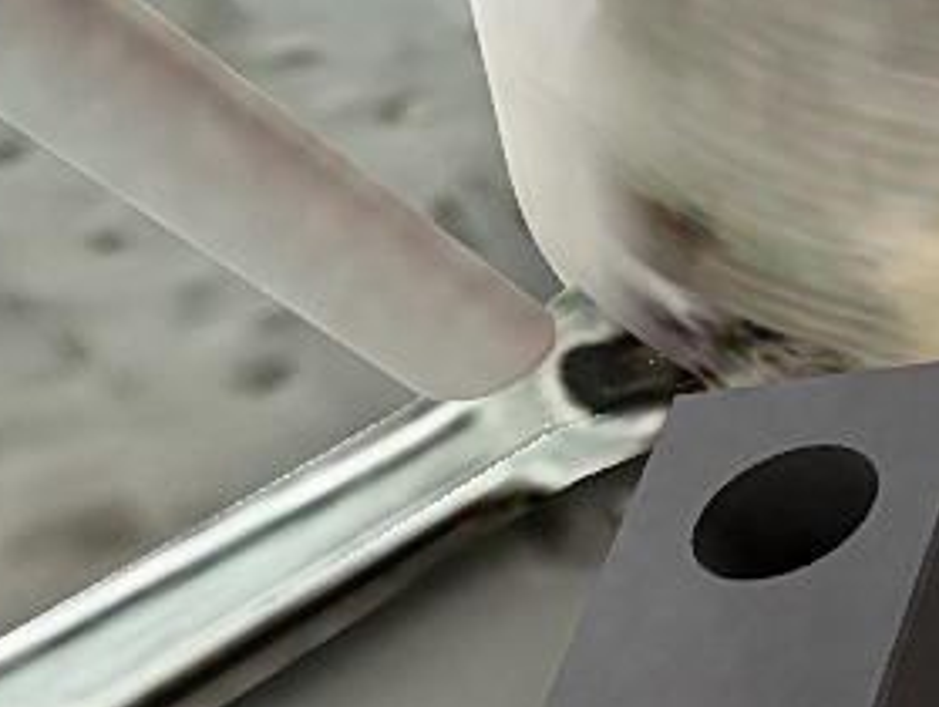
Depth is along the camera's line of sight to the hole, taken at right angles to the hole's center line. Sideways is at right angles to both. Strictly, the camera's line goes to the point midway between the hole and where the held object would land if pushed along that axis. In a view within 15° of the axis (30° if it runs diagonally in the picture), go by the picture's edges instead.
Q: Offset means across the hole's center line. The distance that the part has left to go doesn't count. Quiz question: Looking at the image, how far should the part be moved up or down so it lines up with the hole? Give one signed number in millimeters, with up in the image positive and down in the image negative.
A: +2.9 mm
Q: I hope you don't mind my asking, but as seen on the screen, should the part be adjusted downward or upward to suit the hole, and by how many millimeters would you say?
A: Upward, 2.9 mm
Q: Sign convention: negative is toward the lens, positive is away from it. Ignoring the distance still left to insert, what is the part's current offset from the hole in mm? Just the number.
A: 1.9
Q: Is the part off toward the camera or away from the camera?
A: away from the camera
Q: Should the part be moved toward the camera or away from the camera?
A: toward the camera
